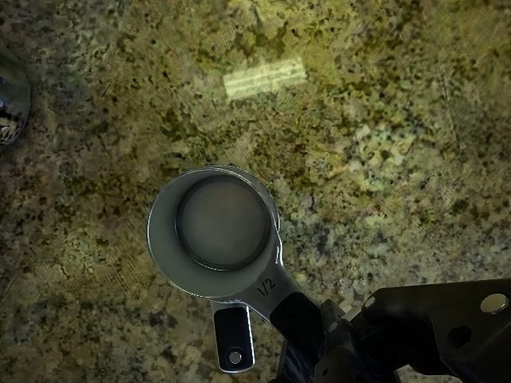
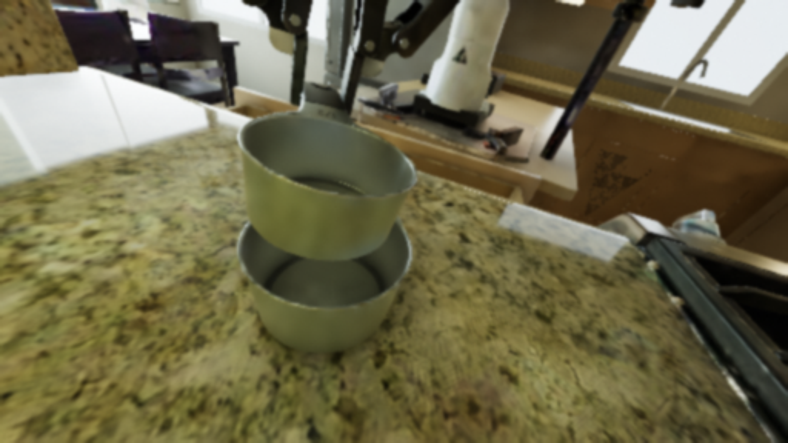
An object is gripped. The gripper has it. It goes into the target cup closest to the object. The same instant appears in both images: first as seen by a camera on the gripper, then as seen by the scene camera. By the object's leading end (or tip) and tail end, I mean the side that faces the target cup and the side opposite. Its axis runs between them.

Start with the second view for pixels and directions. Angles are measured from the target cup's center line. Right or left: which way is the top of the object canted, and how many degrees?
Right, 6.4 degrees

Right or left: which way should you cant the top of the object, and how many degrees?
Left, 6.4 degrees

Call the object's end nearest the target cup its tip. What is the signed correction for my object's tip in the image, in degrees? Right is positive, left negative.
6.4°

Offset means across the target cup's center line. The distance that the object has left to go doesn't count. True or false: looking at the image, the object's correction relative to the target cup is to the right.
True

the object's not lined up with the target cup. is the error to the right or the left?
to the left

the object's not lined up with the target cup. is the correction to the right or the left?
to the right
